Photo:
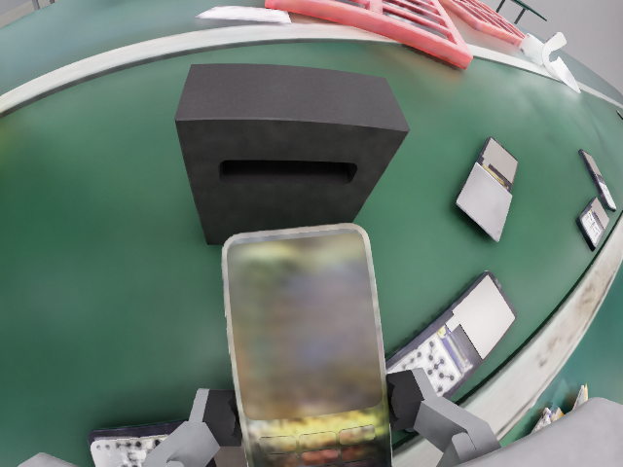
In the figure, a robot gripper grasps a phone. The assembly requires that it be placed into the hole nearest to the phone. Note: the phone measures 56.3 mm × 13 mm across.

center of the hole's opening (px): x=289, y=172
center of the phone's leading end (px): x=293, y=229
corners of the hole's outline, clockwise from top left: x=217, y=160, x=360, y=163, x=349, y=184, x=219, y=183
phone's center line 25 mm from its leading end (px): x=300, y=294
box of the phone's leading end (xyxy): [227, 219, 359, 239]
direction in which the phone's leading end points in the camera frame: [-0.11, -0.97, 0.23]
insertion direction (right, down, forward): [-0.11, -0.90, 0.43]
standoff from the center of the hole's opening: 25.8 mm
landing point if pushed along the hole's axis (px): x=288, y=176

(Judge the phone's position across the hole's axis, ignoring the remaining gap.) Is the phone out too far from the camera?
Yes

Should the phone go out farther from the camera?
No

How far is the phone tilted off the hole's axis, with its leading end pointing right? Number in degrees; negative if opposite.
0

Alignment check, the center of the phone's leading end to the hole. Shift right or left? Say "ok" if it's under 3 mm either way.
ok

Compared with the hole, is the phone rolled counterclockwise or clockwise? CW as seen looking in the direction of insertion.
counterclockwise

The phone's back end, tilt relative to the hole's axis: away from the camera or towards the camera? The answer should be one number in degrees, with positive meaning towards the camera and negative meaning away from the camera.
-12

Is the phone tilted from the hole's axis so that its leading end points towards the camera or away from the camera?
towards
